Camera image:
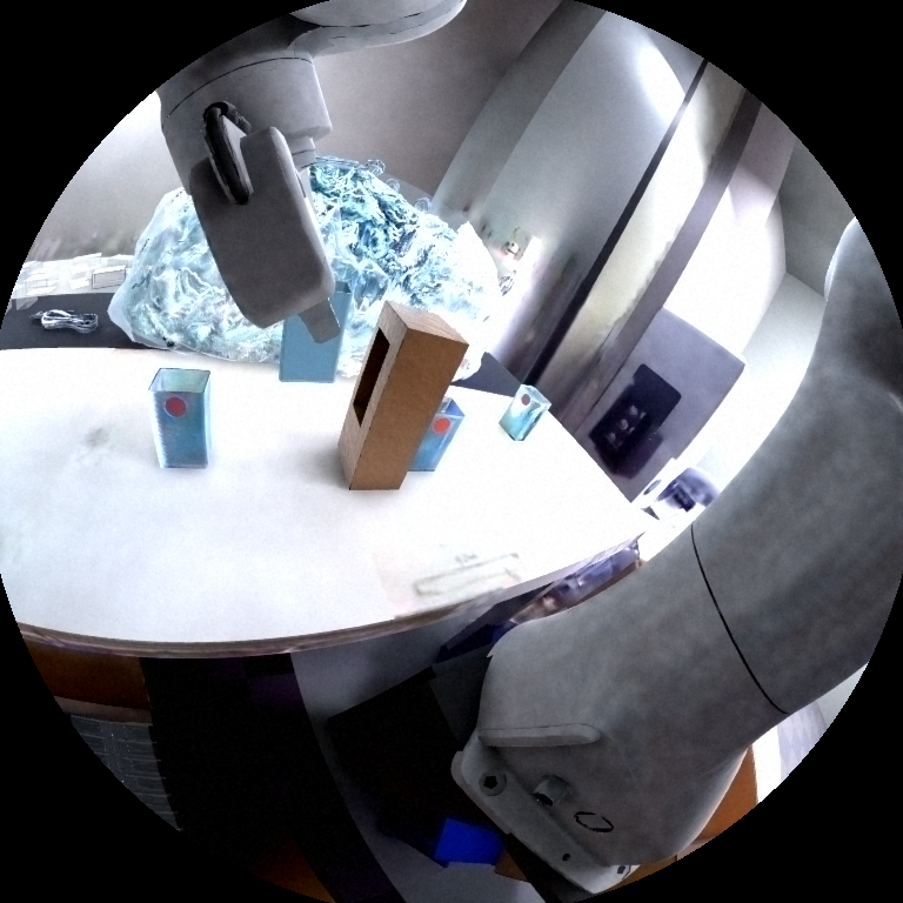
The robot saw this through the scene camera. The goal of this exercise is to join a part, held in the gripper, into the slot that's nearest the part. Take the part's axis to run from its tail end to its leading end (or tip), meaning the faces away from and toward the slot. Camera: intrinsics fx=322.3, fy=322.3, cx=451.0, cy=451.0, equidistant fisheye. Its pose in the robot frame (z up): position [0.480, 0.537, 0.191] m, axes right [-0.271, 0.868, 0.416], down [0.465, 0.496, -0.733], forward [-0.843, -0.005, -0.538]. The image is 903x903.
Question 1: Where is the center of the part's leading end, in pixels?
[340, 332]

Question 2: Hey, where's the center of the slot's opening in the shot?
[368, 377]

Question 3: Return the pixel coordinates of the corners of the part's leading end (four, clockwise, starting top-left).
[348, 282], [354, 294], [335, 383], [331, 364]

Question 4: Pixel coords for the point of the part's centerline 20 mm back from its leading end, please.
[313, 330]

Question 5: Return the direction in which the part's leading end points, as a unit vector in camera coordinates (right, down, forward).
[0.86, -0.02, 0.51]

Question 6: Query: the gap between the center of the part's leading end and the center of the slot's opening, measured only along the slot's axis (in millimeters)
24.7

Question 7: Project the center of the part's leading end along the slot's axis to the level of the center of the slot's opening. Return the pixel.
[372, 338]

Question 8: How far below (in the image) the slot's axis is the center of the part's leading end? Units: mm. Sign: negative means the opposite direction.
-28.6

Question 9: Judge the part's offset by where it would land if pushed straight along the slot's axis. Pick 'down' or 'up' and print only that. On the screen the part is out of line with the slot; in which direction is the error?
up

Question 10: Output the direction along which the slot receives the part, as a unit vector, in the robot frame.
[-0.69, 0.72, 0.00]

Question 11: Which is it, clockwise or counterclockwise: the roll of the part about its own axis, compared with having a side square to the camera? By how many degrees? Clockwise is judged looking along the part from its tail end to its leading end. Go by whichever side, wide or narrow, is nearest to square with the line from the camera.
23° clockwise

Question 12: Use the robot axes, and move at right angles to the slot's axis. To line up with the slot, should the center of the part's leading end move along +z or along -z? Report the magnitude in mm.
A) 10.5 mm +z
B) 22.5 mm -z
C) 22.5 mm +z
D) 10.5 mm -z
B

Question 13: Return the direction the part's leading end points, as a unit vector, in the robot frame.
[-0.68, 0.73, 0.10]

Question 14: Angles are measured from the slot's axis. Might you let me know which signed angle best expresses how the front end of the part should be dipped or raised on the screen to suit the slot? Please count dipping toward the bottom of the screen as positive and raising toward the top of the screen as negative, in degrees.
+5°

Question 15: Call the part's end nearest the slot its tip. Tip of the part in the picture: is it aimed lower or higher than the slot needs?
higher

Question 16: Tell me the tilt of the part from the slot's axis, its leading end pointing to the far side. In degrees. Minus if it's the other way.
-3

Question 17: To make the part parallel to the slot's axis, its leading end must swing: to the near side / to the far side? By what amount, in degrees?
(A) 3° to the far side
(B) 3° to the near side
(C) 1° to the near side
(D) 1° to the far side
A

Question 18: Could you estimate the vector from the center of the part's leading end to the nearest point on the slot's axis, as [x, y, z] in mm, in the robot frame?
[14.0, 13.3, -22.5]
